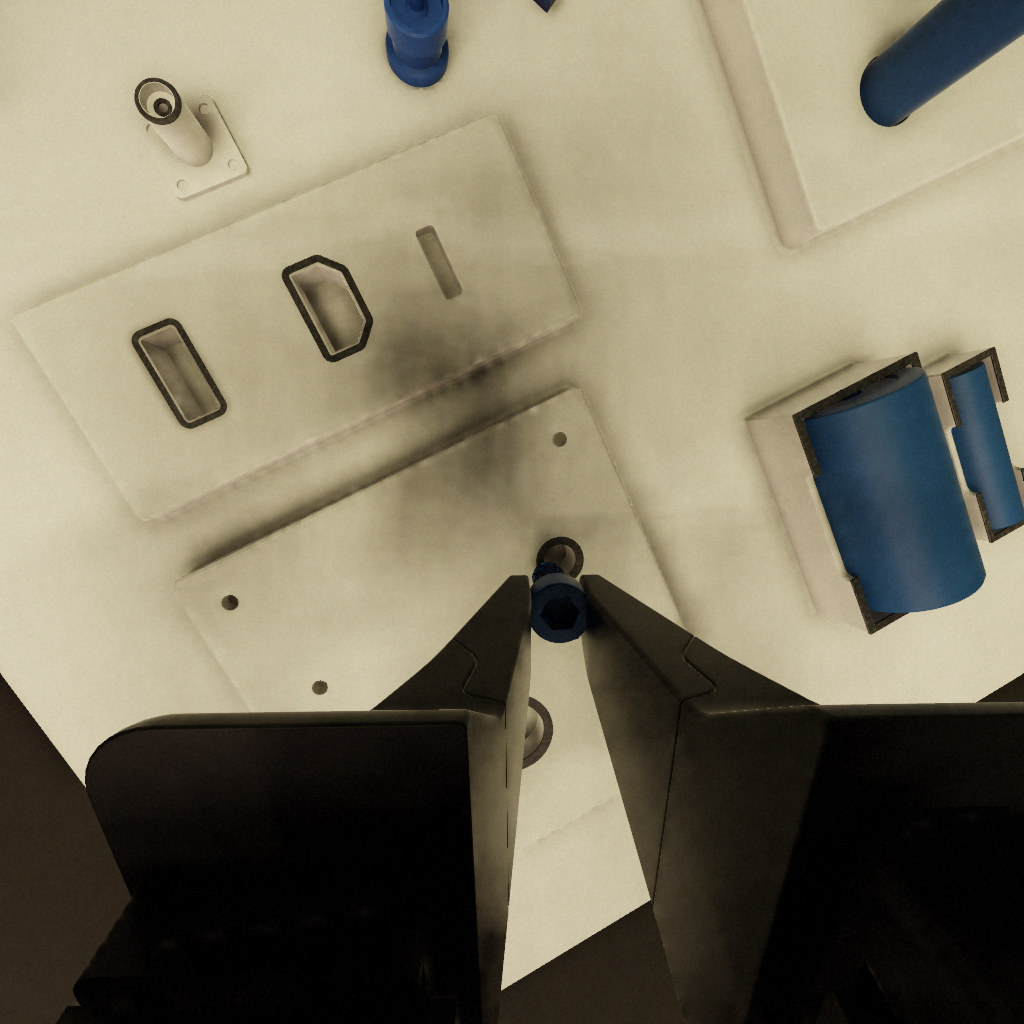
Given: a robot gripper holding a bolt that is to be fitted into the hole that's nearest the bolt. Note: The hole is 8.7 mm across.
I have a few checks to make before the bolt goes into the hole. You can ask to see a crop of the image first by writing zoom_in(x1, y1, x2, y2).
zoom_in(510, 510, 630, 630)
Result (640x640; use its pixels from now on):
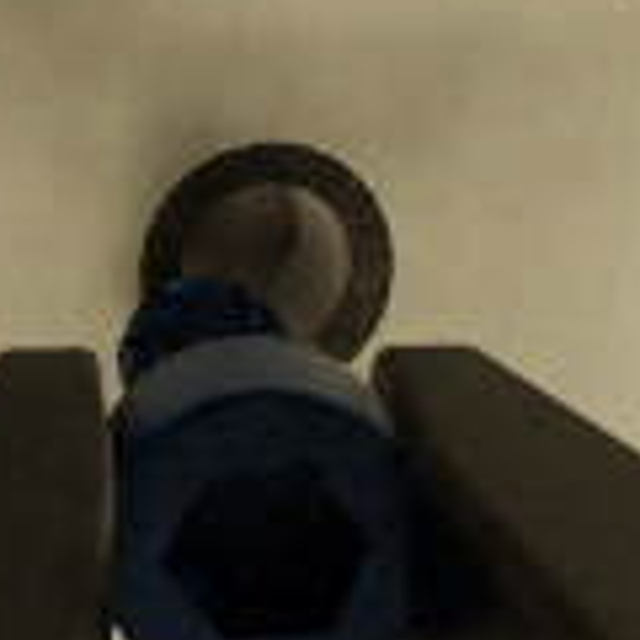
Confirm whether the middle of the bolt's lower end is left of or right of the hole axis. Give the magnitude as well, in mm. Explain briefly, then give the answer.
Leading end at [202, 357], hole at [267, 271]
Gap along the axis ≈ 3.7 mm
Pushed straight in, it lands at [185, 338]
Its miss has a component of 82.2 px left
Scale that way ≈ 19.57 px/mm
Offset = 82.2 / 19.57 = 4.2 mm
So: 4.2 mm left
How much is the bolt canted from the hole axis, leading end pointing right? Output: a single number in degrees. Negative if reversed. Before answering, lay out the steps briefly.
Leading end at [202, 357]
20 mm back along its center line: [239, 478]
If it were straight, that would be at [318, 479]
The difference has a component of 76.7 px left
At about 23.73 px/mm, that's 76.7 / 23.73 = 3.2 mm
Its tail end leans asin(3.2 / 20) = 9° that way, so its leading end points right
So: 9
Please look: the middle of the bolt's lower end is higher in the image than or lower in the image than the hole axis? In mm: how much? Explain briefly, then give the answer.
Leading end at [202, 357], hole at [267, 271]
Gap along the axis ≈ 3.7 mm
Pushed straight in, it lands at [185, 338]
Its miss has a component of 64.4 px down in the image
Scale that way ≈ 19.67 px/mm
Offset = 64.4 / 19.67 = 3.3 mm
So: 3.3 mm lower
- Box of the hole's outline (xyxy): [181, 184, 351, 356]
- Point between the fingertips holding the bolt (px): [203, 468]
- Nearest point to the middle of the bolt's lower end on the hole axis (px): [287, 287]
